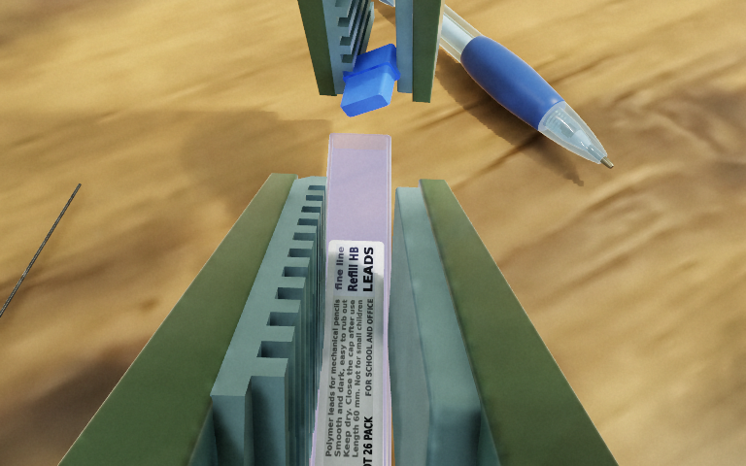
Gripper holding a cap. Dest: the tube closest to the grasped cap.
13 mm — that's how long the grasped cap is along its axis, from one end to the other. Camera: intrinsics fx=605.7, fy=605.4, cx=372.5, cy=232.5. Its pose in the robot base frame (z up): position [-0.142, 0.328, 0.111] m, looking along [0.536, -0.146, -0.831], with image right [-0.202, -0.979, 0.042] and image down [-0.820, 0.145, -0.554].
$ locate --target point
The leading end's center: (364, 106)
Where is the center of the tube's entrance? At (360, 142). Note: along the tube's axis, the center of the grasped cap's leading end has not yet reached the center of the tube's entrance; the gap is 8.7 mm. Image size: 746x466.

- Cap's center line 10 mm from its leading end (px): (373, 68)
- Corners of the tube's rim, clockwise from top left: (332, 134), (388, 136), (386, 150), (333, 148)
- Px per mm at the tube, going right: 5.7
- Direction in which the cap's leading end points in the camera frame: [-0.16, 0.83, -0.54]
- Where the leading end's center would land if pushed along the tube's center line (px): (363, 142)
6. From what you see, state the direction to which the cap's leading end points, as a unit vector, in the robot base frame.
[-0.94, 0.35, -0.02]
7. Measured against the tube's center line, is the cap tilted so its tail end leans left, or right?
Right
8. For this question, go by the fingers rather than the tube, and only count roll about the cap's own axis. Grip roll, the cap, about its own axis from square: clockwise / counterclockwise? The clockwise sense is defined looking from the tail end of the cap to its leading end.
Clockwise
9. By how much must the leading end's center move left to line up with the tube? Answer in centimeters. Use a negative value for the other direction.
0.1
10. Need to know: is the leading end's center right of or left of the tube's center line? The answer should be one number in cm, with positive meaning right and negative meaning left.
0.1
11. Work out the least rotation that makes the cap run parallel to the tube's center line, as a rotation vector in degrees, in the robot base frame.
[0, 0, 8]
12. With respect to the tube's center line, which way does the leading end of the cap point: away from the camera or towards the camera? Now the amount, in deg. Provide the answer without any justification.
0 deg
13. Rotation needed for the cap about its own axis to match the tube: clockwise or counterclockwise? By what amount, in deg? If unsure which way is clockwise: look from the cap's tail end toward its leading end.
Counterclockwise, 33 deg
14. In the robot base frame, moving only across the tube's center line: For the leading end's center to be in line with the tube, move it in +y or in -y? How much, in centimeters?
+y, 0.1 cm
